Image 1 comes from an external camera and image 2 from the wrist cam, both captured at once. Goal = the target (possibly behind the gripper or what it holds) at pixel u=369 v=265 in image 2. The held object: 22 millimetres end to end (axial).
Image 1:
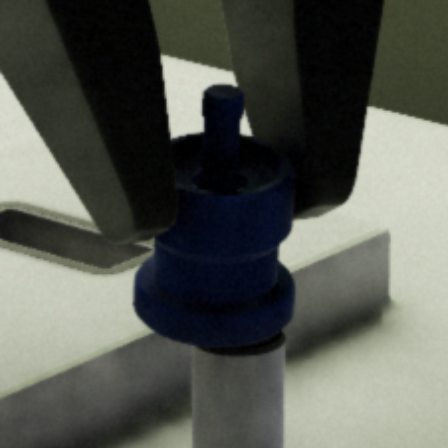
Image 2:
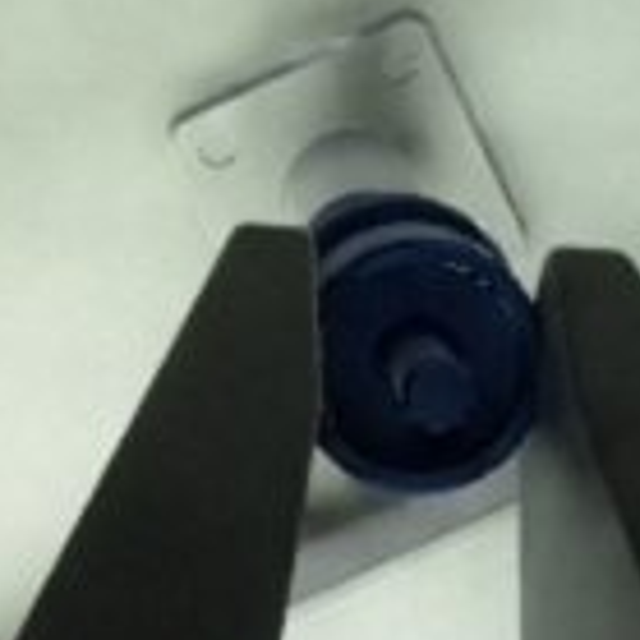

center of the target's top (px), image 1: (238, 333)
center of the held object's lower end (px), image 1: (213, 310)
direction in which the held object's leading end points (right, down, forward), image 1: [-0.07, 0.87, 0.49]
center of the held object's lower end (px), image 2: (391, 318)
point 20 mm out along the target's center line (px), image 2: (401, 382)
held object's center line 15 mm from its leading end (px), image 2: (422, 368)
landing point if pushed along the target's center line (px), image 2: (389, 310)
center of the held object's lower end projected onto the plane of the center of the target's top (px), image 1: (213, 325)
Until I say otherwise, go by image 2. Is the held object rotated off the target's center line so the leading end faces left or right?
left
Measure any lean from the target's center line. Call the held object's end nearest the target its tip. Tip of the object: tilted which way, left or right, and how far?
3.2° to the left
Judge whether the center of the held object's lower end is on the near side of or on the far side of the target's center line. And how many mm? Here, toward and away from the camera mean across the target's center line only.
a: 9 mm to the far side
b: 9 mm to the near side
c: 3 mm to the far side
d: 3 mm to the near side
c
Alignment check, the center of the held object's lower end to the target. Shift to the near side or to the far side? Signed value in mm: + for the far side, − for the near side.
-3
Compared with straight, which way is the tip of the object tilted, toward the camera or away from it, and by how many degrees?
Away from the camera, 7.5°
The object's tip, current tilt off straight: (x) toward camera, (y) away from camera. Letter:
y
